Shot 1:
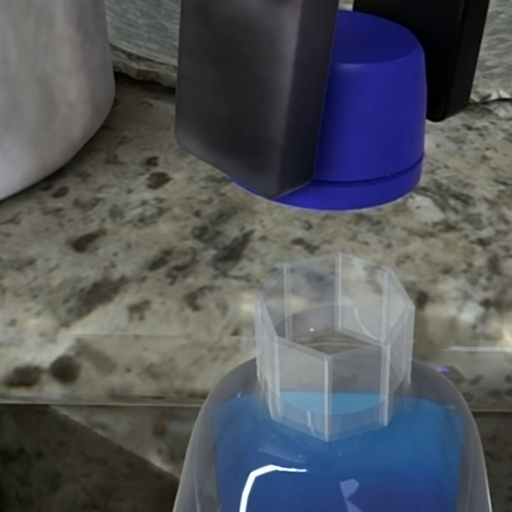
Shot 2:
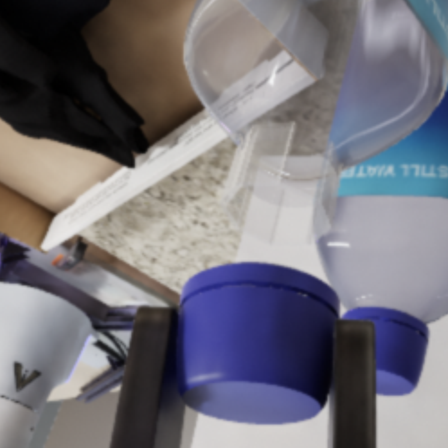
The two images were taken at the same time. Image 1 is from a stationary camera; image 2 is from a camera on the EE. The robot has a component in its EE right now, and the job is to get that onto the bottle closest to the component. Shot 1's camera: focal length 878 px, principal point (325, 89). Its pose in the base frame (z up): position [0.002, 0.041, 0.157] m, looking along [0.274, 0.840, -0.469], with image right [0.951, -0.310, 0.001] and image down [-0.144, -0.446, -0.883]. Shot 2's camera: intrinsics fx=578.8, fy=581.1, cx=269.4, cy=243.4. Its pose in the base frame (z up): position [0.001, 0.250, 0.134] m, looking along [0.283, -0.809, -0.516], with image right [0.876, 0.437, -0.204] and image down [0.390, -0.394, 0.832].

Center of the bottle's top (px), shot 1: (334, 302)
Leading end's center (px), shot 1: (319, 164)
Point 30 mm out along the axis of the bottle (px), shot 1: (335, 145)
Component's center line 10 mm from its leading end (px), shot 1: (325, 105)
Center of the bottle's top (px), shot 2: (275, 216)
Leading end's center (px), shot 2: (260, 298)
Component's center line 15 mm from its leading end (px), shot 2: (254, 370)
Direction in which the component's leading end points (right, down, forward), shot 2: [0.07, -0.84, 0.53]
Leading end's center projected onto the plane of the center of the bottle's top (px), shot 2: (283, 204)
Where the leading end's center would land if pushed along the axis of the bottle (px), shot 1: (320, 282)
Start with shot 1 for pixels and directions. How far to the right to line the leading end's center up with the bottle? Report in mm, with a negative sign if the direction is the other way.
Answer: 2.3
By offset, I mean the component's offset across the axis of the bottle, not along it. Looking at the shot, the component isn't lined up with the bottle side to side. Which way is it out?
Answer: Left
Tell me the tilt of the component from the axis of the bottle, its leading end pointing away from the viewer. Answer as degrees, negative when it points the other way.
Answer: -6
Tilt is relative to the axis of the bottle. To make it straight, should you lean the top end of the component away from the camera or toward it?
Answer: toward
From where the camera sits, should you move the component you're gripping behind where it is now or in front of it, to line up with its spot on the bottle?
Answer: In front
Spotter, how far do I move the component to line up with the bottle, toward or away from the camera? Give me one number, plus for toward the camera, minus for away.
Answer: +4.8 mm
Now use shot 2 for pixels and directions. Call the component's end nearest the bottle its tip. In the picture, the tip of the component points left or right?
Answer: left
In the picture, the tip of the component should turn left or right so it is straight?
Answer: right
